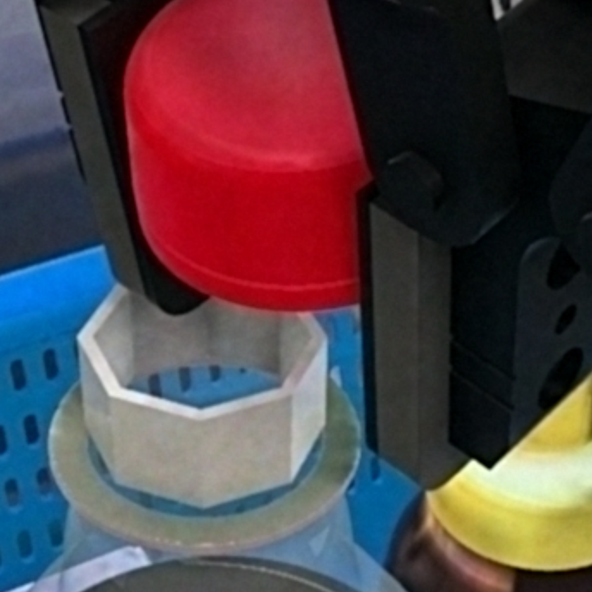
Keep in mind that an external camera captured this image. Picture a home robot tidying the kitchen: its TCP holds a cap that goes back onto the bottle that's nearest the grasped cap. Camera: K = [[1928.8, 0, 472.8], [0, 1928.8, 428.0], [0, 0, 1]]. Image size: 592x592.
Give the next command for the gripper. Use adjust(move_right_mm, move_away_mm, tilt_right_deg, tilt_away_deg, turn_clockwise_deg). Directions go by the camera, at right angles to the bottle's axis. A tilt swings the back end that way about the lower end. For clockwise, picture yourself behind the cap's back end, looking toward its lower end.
adjust(-10.2, 9.1, 5, 7, 0)

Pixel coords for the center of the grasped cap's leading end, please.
[307, 191]

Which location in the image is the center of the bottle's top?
[203, 336]

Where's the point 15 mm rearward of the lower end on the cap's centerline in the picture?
[294, 62]

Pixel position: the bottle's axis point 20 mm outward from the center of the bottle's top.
[198, 176]

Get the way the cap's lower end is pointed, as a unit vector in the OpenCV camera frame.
[0.01, 0.64, 0.77]

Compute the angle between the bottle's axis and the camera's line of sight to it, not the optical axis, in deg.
50°

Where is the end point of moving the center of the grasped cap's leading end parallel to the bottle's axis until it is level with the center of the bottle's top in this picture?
[304, 395]
